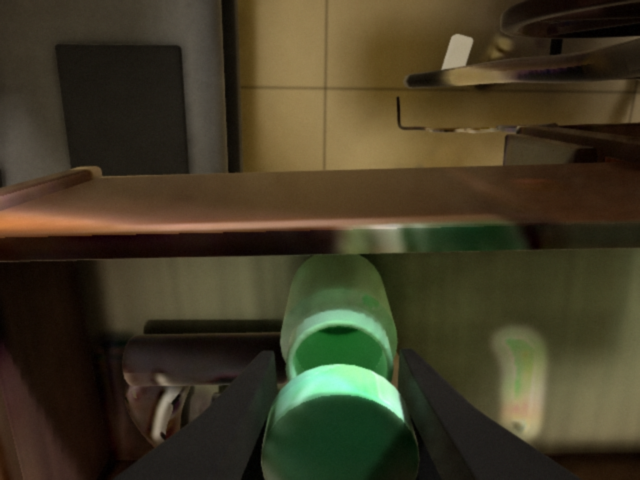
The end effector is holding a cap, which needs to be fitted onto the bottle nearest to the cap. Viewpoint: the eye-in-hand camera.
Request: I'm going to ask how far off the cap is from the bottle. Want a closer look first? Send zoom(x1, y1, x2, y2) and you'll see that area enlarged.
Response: zoom(210, 200, 490, 480)
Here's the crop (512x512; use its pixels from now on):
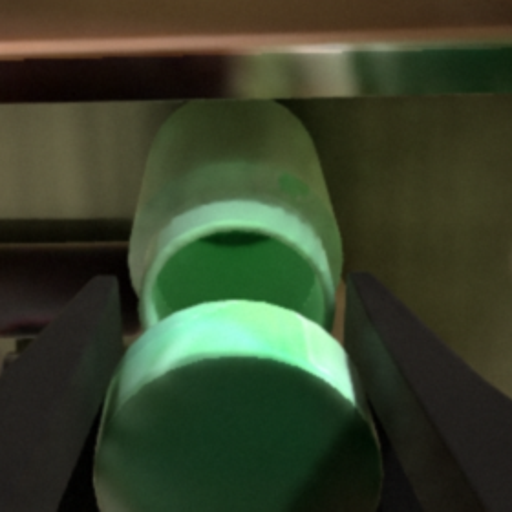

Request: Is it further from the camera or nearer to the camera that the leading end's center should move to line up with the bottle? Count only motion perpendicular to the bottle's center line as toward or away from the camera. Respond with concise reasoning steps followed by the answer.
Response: Leading end at (235, 413), bottle at (236, 312)
Gap along the axis ≈ 12.8 mm
Pushed straight on, it lands at (233, 348)
Its miss has a component of 35.8 px further from the camera
Scale that way ≈ 6.97 px/mm
Offset = 35.8 / 6.97 = 5.1 mm
=> Nearer

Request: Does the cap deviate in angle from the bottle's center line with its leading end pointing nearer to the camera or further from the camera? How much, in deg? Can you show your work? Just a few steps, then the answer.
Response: If it were straight, the cap would be seen about 37° from end-on
It's seen about 37° from end-on
Its tail end leans 37 - 37 = 0°
=> 0°

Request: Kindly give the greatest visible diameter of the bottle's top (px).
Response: 199 px

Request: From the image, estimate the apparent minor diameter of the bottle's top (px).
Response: 175 px

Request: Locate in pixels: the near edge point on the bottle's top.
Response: (234, 220)

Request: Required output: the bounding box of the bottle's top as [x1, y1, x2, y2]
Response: [137, 221, 336, 397]

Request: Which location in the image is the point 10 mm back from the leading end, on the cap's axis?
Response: (237, 476)

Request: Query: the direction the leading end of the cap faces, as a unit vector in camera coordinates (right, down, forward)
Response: [0.01, -0.27, 0.96]

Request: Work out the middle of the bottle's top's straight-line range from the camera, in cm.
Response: 11.5 cm

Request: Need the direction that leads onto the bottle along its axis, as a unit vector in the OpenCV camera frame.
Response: [0.02, -0.28, 0.96]

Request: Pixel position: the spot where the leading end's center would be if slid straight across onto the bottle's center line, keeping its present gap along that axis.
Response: (238, 374)

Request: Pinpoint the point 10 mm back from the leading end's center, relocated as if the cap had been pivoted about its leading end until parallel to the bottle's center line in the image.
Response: (236, 477)

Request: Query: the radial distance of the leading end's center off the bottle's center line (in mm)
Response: 5.2 mm
